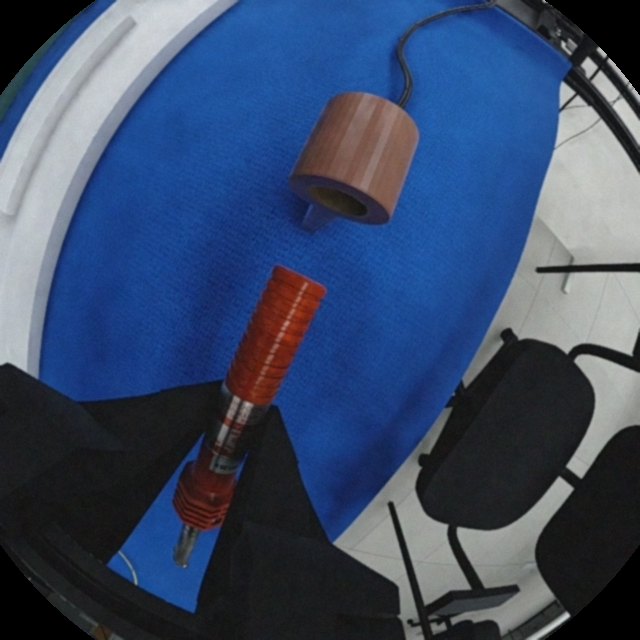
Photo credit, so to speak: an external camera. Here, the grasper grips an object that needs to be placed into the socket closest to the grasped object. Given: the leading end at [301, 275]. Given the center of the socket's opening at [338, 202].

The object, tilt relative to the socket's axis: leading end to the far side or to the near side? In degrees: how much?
3° to the near side

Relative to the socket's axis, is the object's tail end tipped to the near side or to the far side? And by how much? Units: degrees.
3° to the far side

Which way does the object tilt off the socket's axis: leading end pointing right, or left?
right

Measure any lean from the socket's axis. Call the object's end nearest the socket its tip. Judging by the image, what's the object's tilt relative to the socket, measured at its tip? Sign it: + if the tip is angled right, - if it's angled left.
5°

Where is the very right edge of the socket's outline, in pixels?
[367, 214]

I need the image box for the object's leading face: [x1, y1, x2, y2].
[275, 262, 328, 288]

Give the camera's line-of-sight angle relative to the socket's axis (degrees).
72

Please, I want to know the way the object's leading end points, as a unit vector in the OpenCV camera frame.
[0.44, -0.88, -0.15]

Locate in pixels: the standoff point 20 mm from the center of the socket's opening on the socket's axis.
[313, 263]

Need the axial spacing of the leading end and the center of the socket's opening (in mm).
24.2

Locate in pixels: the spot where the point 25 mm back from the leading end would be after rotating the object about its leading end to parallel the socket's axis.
[272, 354]

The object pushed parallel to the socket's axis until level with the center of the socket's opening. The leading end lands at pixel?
[332, 199]

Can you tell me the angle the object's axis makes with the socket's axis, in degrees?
6
